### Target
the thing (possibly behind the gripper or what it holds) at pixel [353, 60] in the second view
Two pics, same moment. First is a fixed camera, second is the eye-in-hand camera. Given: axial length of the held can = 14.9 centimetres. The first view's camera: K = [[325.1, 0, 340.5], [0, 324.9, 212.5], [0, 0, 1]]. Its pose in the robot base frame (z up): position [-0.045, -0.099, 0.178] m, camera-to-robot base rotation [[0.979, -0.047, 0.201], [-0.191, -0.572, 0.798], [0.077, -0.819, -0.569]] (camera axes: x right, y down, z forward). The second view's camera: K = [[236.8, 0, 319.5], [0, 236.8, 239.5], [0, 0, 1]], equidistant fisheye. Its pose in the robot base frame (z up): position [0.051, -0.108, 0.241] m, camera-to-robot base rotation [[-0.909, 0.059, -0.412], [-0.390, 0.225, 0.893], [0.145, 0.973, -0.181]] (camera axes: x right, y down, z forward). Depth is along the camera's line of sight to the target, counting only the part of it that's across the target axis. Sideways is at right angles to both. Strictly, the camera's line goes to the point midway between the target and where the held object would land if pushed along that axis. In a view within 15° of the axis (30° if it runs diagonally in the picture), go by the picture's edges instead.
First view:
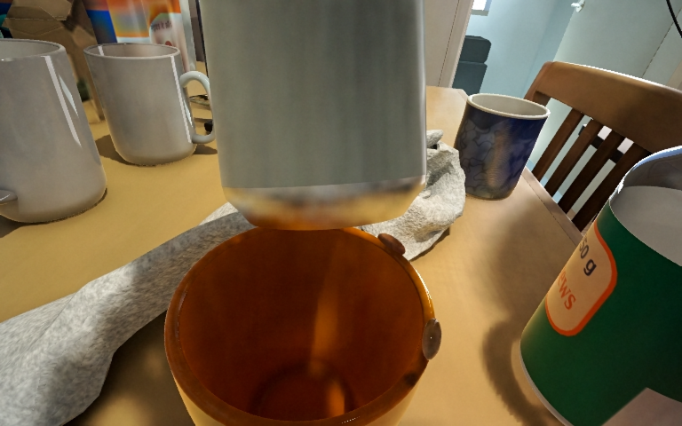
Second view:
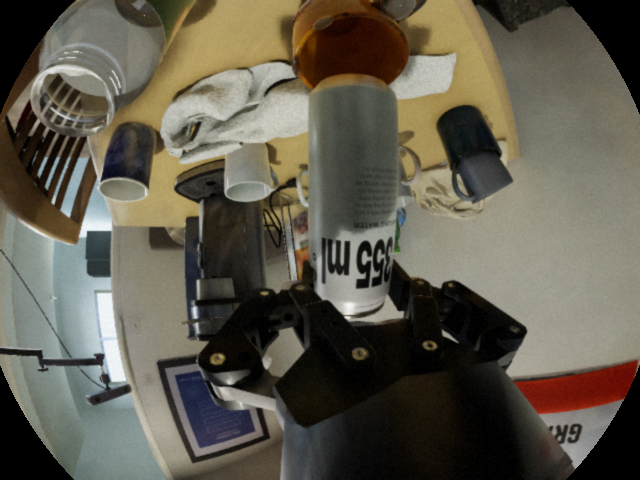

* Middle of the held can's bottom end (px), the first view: (327, 215)
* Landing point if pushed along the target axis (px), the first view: (323, 281)
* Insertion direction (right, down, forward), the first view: [-0.08, 0.82, 0.57]
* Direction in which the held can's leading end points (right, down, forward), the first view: [0.06, 0.98, 0.17]
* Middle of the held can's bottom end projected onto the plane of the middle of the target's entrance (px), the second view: (343, 62)
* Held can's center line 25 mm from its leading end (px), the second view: (353, 121)
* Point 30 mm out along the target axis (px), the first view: (308, 221)

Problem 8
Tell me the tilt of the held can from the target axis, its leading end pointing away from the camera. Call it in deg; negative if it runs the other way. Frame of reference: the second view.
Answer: -21.1

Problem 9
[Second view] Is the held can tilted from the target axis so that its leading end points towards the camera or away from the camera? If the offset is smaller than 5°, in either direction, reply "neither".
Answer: Towards
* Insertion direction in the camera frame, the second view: [-0.15, -0.97, 0.18]
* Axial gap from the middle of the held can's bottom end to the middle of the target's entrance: 28.7 mm
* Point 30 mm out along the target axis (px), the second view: (364, 86)
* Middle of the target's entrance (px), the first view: (307, 292)
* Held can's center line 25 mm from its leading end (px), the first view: (322, 129)
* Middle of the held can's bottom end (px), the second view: (352, 86)

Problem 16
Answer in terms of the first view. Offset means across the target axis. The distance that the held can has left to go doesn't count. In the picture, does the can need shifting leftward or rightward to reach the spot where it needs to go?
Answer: It needs shifting leftward.
